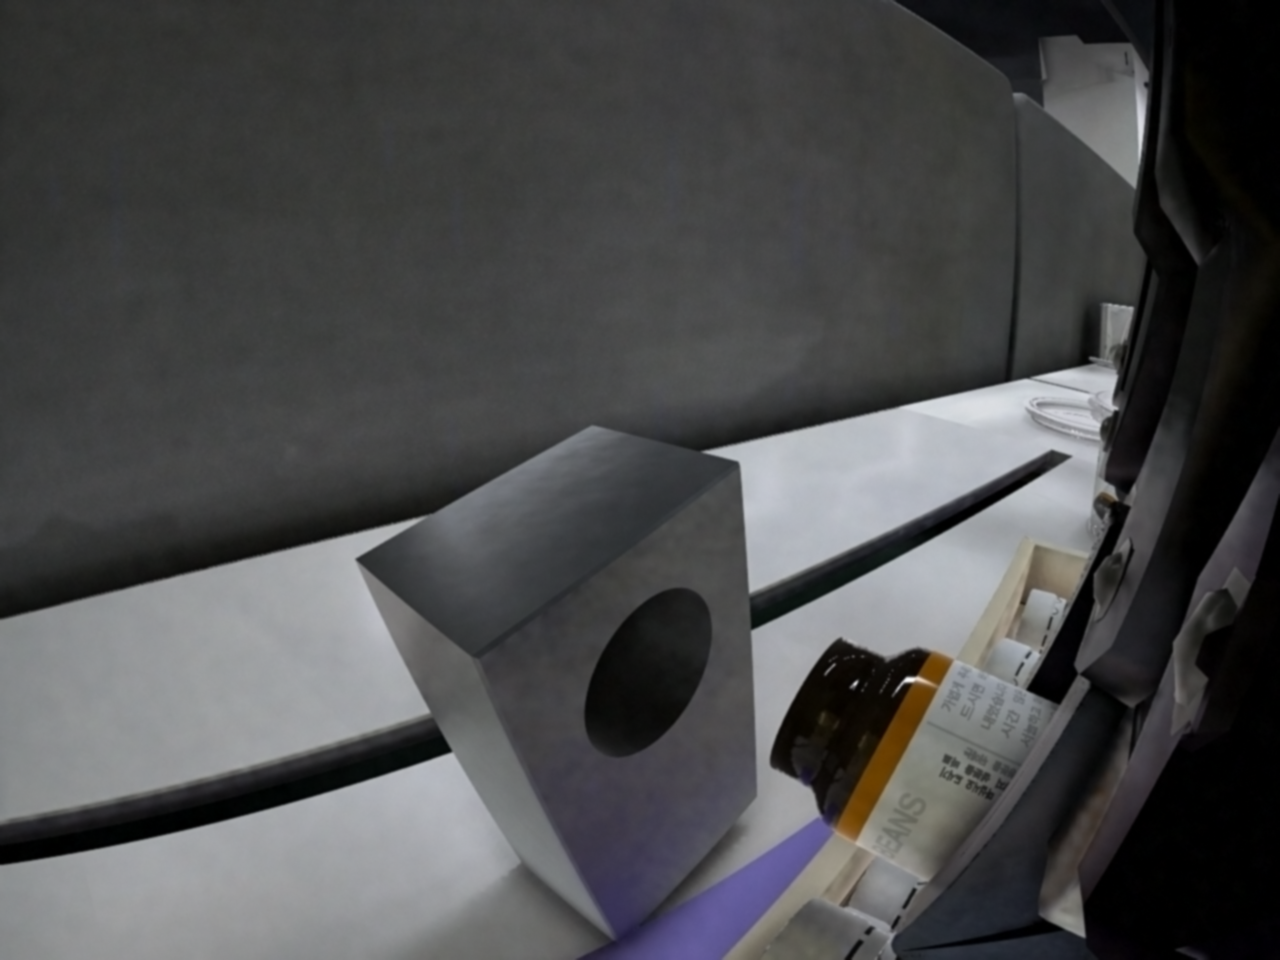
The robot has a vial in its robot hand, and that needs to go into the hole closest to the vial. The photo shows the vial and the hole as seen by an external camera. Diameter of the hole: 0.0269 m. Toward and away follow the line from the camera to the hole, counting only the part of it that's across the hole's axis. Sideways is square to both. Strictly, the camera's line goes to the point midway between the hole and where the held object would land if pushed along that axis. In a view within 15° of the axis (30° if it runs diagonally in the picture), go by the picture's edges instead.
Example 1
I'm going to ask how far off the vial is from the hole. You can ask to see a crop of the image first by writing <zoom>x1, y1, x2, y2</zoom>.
<zoom>350, 280, 1030, 960</zoom>
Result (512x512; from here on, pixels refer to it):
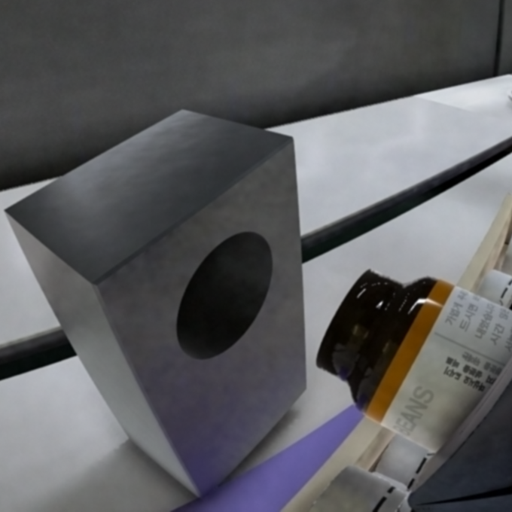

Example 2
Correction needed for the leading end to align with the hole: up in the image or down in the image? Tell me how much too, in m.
0.0058 m down

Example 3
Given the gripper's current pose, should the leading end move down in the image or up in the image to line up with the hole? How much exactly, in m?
0.0058 m down

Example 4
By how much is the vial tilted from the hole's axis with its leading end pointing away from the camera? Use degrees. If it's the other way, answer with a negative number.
-6

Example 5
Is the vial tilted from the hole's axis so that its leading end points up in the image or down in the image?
up

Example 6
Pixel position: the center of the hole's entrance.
(229, 298)

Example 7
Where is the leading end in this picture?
(347, 319)

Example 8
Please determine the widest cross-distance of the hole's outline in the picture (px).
140

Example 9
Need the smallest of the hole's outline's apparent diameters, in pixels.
75

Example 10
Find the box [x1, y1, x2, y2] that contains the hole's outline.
[176, 232, 272, 359]

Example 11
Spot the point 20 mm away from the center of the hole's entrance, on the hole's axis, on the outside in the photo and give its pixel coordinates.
(317, 344)

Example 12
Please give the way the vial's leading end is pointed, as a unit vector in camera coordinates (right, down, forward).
[-0.75, -0.32, 0.58]

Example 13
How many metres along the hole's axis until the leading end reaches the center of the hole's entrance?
0.0234 m

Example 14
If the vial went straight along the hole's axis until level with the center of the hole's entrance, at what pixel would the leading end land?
(238, 268)

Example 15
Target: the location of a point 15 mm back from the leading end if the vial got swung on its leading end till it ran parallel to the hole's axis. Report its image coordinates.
(430, 354)
